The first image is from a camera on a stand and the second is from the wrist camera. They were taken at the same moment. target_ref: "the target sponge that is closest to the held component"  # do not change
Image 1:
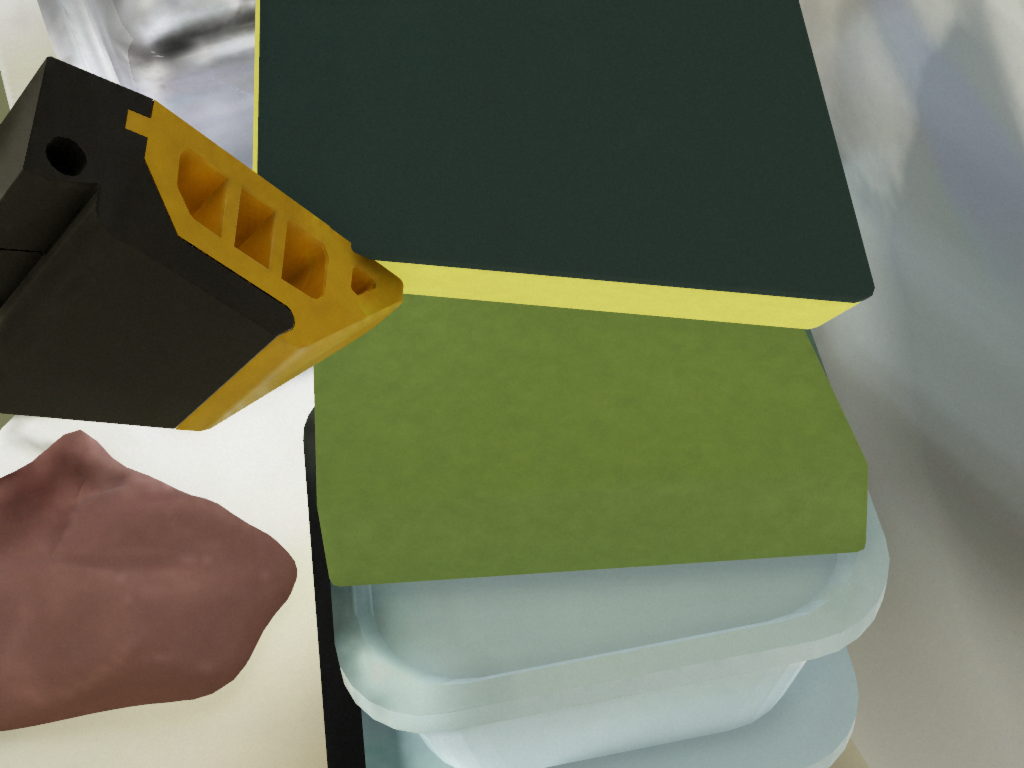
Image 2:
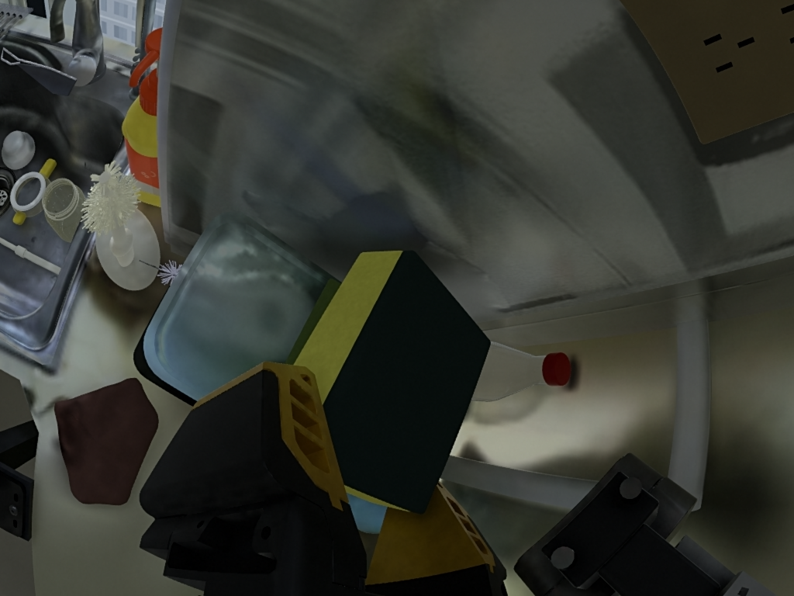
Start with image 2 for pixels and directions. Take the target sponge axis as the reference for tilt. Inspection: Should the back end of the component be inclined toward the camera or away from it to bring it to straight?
The back end should be inclined 14° toward the camera.
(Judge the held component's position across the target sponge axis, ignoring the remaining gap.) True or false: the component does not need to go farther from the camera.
False
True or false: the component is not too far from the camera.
True
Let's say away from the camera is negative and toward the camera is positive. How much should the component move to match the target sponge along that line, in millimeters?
-11.0 mm
